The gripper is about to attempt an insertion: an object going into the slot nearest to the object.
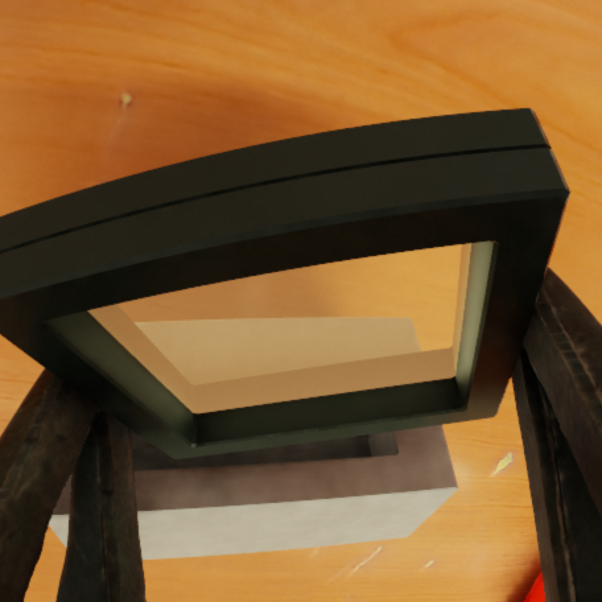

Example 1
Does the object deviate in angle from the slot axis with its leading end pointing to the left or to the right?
right

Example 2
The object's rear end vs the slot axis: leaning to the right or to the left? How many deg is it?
17 deg left

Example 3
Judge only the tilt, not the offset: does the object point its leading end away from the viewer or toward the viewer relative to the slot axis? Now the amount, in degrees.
14 deg away

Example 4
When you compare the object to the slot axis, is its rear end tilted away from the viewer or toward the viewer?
toward

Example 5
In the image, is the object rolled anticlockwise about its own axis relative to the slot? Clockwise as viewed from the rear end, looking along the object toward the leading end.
no

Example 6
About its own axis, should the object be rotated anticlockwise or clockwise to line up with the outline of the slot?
anticlockwise
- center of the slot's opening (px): [250, 435]
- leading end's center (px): [327, 410]
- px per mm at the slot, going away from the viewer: 3.8
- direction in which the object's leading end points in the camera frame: [0.18, 0.33, 0.93]
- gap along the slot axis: 18.1 mm
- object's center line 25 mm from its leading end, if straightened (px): [355, 341]
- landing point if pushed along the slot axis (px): [312, 447]
